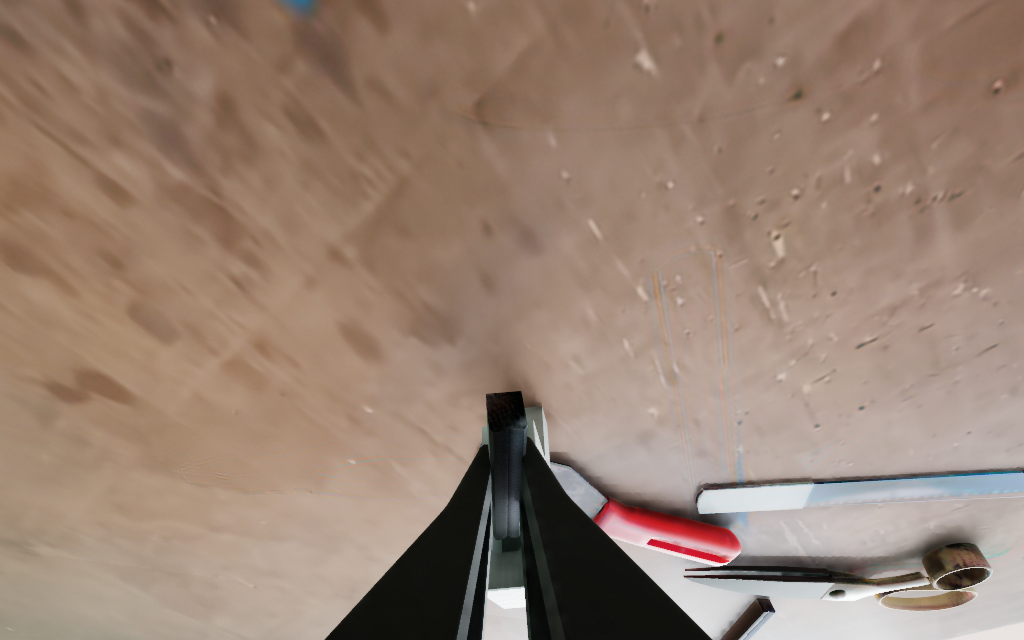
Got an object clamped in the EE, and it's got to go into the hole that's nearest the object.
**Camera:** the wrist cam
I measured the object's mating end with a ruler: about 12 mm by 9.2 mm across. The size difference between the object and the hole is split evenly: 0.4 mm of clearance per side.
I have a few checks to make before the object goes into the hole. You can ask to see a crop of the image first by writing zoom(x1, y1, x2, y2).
zoom(420, 400, 580, 560)
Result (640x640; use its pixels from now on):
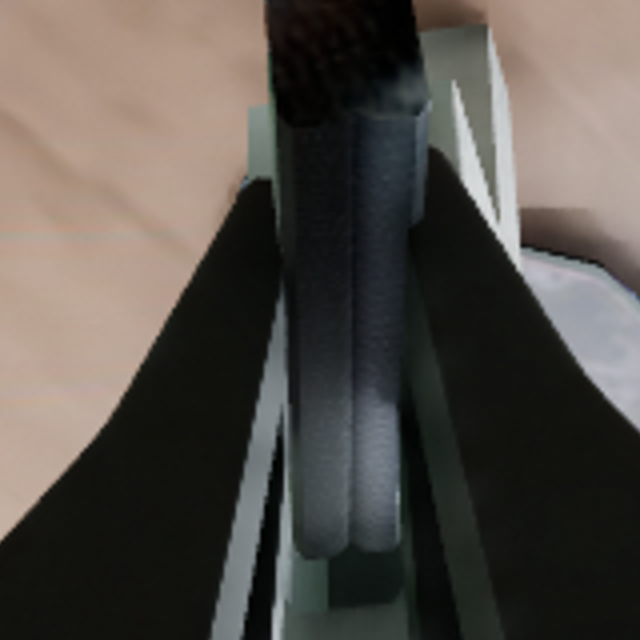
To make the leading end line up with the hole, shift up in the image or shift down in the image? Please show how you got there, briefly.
Leading end at [342, 480], hole at [341, 520]
Gap along the axis ≈ 1.8 mm
Pushed straight in, it lands at [346, 487]
Its miss has a component of 33.0 px up in the image
Scale that way ≈ 13.02 px/mm
Offset = 33.0 / 13.02 = 2.5 mm
Final answer: Down
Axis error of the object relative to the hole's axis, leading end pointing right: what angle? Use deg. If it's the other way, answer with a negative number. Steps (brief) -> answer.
Leading end at [342, 480]
50 mm back along its center line: [346, 126]
If it were straight, that would be at [176, 229]
The difference has a component of 159.1 px right
At about 15.67 px/mm, that's 159.1 / 15.67 = 10.2 mm
Its rear end leans asin(10.2 / 50) = 12° that way, so its leading end points left
Final answer: -12
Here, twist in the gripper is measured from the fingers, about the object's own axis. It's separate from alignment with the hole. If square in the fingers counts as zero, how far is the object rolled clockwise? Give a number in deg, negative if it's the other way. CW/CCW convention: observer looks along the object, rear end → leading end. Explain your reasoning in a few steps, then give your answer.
Across its leading end, its midline runs from [288, 487] to [396, 474]
Square in the fingers, that would run from [288, 481] to [396, 480]
So it's rolled about 6° counterclockwise
Final answer: -6
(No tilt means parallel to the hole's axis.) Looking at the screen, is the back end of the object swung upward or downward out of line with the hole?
upward
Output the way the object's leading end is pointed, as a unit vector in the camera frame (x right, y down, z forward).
[-0.02, 0.79, 0.62]
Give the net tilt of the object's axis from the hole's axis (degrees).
14
